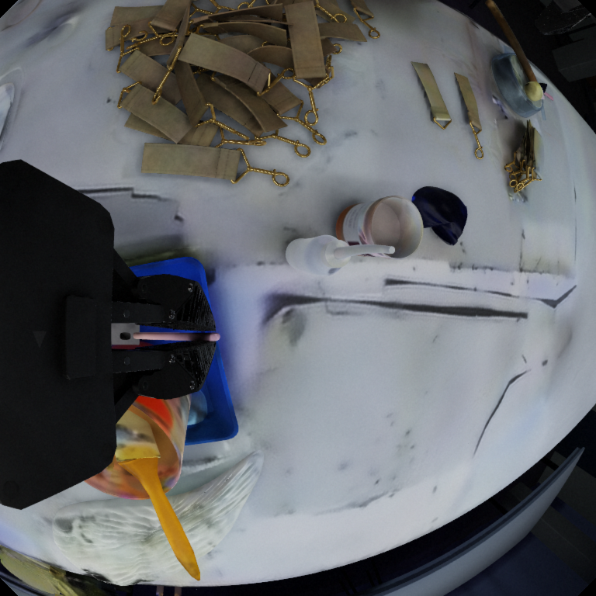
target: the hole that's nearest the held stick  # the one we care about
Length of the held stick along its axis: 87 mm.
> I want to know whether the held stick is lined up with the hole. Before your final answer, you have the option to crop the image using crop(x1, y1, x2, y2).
crop(80, 280, 180, 380)
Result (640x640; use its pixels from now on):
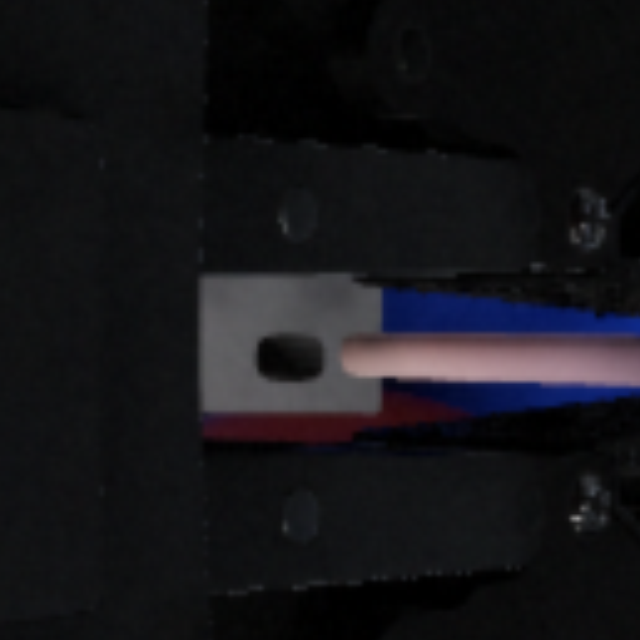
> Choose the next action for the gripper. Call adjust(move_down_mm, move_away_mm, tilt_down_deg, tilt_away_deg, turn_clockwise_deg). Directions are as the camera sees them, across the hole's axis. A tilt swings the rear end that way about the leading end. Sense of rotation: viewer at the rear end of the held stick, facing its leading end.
adjust(1.3, -2.1, 2, 3, 0)
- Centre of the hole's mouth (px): [290, 357]
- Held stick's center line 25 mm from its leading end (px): [484, 357]
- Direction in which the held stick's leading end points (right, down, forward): [-0.94, 0.07, 0.34]
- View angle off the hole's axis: 38.0°
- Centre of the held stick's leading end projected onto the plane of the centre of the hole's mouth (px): [302, 349]
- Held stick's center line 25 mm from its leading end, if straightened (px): [492, 363]
